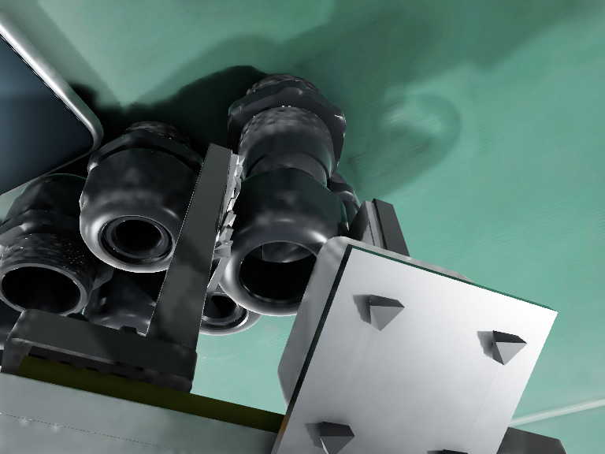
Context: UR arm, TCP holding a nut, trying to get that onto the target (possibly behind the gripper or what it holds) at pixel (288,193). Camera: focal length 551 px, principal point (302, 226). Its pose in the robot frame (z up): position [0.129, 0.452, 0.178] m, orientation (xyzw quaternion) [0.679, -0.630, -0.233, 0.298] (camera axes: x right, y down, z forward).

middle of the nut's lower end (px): (280, 220)
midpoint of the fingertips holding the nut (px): (288, 214)
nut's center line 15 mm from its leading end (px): (280, 250)
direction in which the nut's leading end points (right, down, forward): [-0.03, -0.58, 0.81]
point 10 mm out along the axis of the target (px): (289, 214)
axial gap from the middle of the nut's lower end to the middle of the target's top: 5 mm
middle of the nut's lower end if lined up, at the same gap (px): (288, 204)
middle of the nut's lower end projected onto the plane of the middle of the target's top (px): (280, 209)
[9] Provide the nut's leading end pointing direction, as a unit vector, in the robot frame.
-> [-0.15, -0.04, -0.99]
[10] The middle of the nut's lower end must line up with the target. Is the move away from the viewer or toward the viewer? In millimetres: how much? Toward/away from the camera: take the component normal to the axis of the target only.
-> toward, 7 mm
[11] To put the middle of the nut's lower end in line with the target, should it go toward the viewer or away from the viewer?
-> toward
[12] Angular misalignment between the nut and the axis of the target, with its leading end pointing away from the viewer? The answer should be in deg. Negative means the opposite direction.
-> 8.6
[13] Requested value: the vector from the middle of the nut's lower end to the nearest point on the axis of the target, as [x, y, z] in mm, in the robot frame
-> [7.2, -2.0, 0.0]
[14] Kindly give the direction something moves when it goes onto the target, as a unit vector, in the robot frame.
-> [0.00, 0.00, -1.00]
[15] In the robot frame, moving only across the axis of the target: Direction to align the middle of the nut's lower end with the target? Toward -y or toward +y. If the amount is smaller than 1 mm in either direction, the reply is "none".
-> -y
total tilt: 8.7°
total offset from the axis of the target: 7 mm
